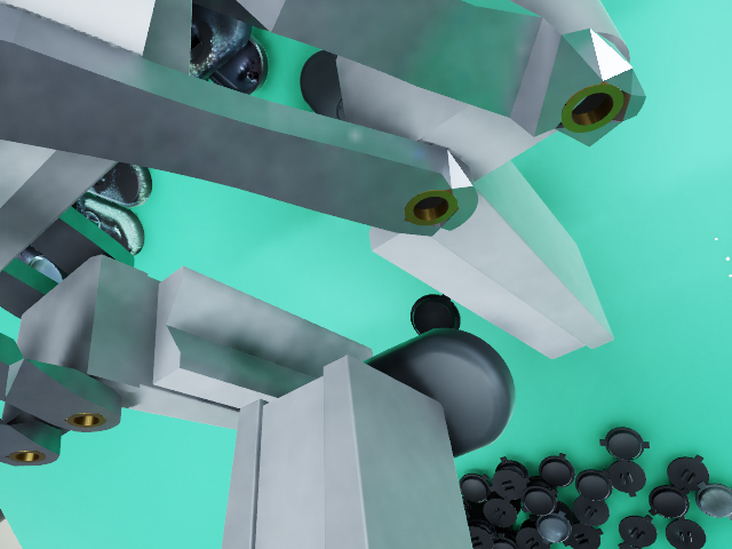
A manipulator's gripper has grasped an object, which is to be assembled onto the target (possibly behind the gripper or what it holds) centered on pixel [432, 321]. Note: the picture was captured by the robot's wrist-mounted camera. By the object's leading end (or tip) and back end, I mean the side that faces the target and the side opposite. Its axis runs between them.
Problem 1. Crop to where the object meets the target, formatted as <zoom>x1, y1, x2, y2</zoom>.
<zoom>220, 249, 520, 549</zoom>
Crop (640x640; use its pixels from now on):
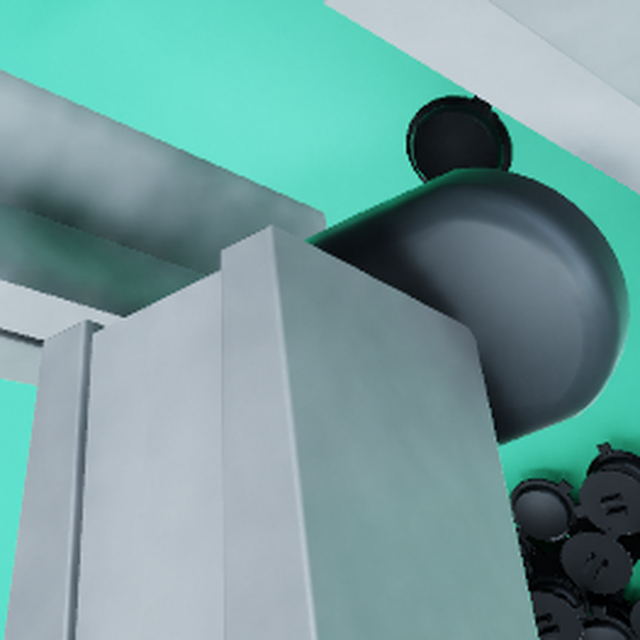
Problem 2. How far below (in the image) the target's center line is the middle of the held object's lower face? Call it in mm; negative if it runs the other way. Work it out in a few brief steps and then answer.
Leading end at [374, 345], target at [452, 154]
Gap along the axis ≈ 32.1 mm
Pushed straight on, it lands at [481, 199]
Its miss has a component of 40.1 px toward the bottom of the picture
Scale that way ≈ 8.95 px/mm
Offset = 40.1 / 8.95 = 4.5 mm
Final answer: 4.5
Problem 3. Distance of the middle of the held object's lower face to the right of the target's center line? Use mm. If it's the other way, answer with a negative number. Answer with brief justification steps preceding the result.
Leading end at [374, 345], target at [452, 154]
Gap along the axis ≈ 32.1 mm
Pushed straight on, it lands at [481, 199]
Its miss has a component of 31.3 px right
Scale that way ≈ 9.41 px/mm
Offset = 31.3 / 9.41 = 3.3 mm
Final answer: 3.3
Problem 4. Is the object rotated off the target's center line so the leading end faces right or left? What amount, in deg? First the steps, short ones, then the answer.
Leading end at [374, 345]
10 mm back along its center line: [324, 405]
If it were straight, that would be at [328, 407]
The difference has a component of 4.5 px left
At about 12.43 px/mm, that's 4.5 / 12.43 = 0.4 mm
Its back end leans asin(0.4 / 10) = 2° that way, so its leading end points right
Final answer: 2 degrees right
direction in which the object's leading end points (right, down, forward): [0.42, -0.27, 0.87]
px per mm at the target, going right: 9.4
